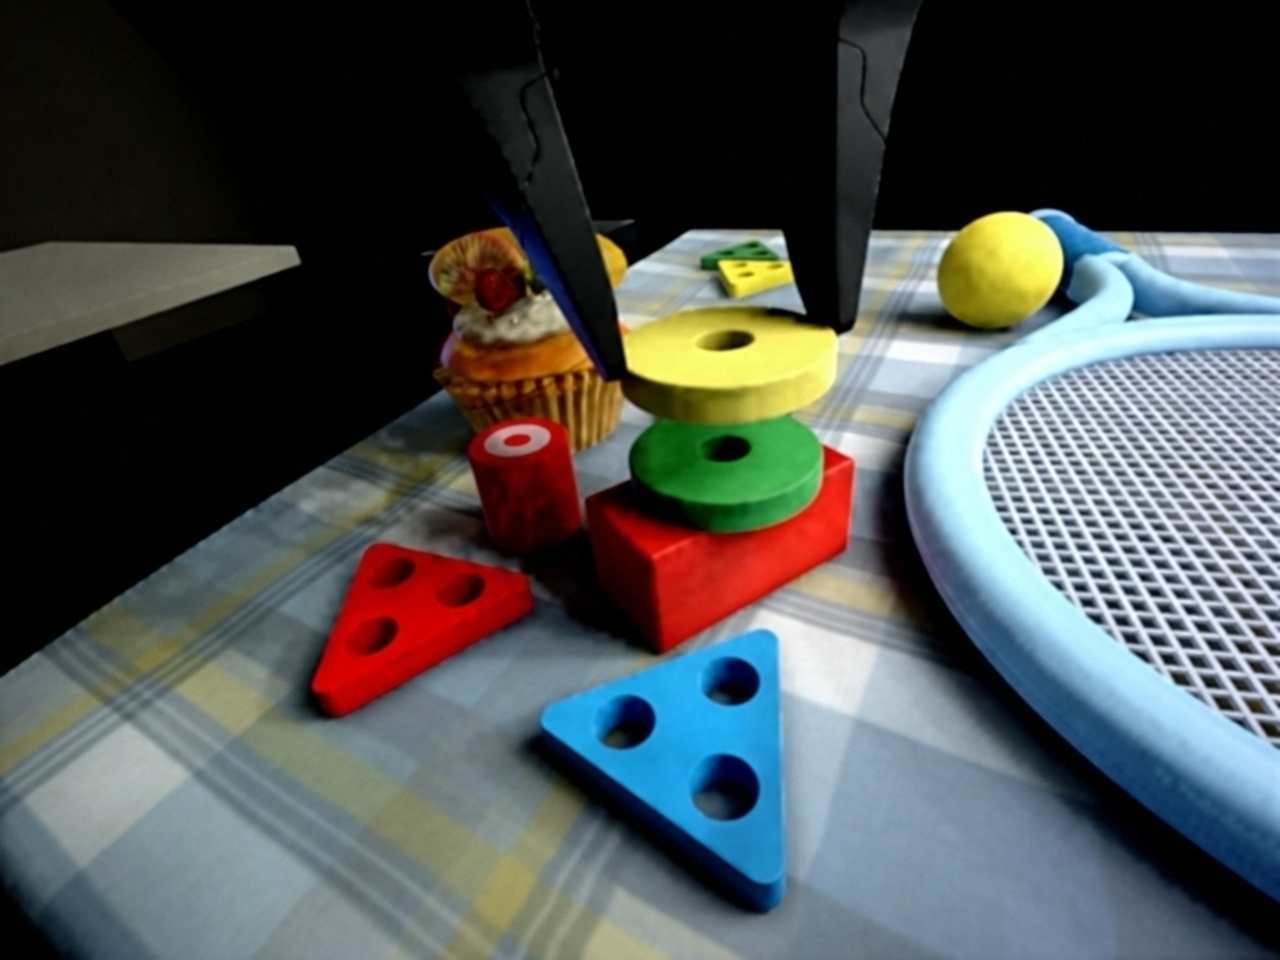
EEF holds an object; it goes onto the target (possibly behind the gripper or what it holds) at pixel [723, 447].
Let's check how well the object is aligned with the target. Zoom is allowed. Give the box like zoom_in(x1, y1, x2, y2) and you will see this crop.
zoom_in(570, 180, 990, 600)
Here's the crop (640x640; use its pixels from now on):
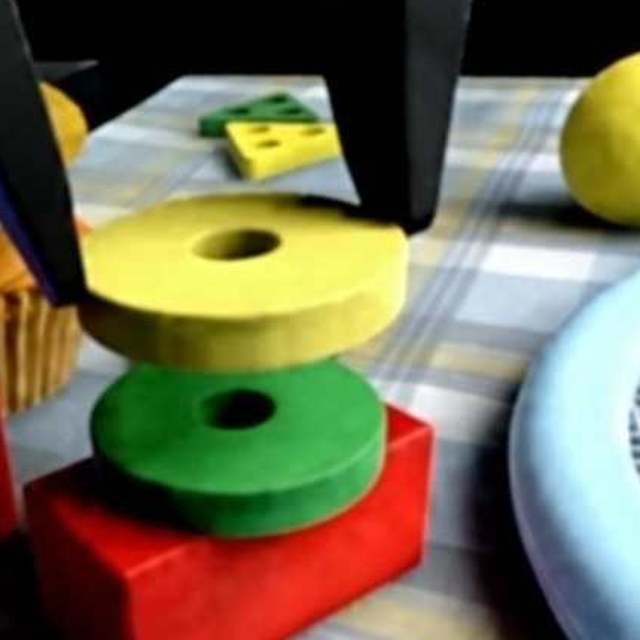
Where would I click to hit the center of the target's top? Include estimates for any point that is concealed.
[233, 407]
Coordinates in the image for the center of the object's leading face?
[235, 298]
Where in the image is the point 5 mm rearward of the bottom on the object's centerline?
[234, 263]
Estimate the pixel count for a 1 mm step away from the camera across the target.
3.3
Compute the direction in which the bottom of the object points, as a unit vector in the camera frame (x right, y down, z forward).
[0.10, 0.84, 0.54]
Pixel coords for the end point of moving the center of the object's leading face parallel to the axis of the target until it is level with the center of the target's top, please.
[238, 417]
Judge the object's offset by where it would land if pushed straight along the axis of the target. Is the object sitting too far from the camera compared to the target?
No
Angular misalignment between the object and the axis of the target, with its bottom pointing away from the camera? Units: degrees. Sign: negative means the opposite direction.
0
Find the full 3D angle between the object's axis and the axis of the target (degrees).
0
